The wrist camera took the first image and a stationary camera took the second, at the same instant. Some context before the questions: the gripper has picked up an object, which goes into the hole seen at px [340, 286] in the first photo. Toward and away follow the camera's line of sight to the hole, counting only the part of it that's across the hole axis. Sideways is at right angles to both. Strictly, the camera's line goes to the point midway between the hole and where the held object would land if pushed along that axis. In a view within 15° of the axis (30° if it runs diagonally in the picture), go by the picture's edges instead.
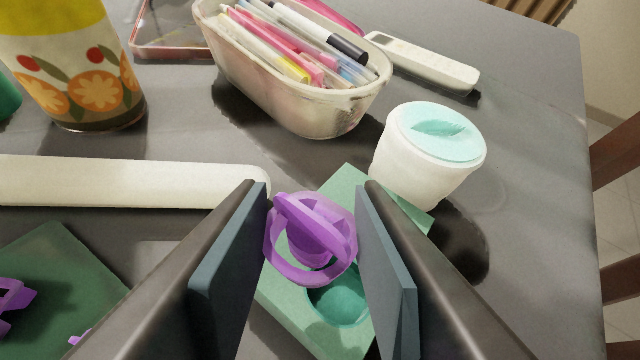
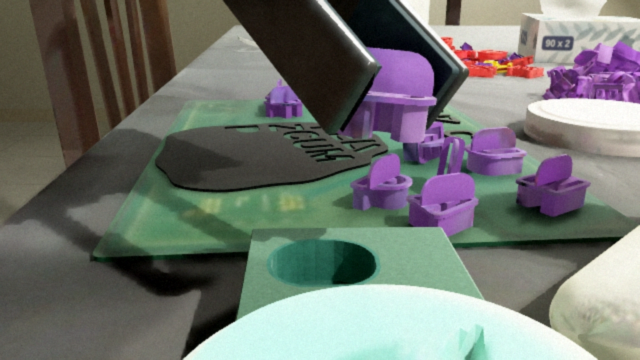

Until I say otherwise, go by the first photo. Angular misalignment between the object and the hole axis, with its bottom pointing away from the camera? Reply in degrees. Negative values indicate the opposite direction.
4
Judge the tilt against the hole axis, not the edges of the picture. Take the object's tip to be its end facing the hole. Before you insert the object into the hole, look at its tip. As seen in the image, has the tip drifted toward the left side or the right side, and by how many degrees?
The right side, 6 degrees
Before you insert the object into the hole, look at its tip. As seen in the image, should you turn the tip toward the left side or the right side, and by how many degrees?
The left side, 6 degrees
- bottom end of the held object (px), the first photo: [310, 247]
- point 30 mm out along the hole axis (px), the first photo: [358, 261]
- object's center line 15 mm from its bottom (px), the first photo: [310, 225]
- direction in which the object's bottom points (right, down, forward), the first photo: [-0.02, 0.61, 0.79]
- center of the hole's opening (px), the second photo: [323, 261]
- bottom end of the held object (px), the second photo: [377, 133]
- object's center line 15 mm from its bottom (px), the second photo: [384, 79]
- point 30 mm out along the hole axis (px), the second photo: [324, 159]
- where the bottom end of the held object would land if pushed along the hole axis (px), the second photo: [373, 247]
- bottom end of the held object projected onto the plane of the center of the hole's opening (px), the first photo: [301, 279]
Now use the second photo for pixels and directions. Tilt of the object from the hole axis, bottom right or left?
left
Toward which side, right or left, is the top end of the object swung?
right
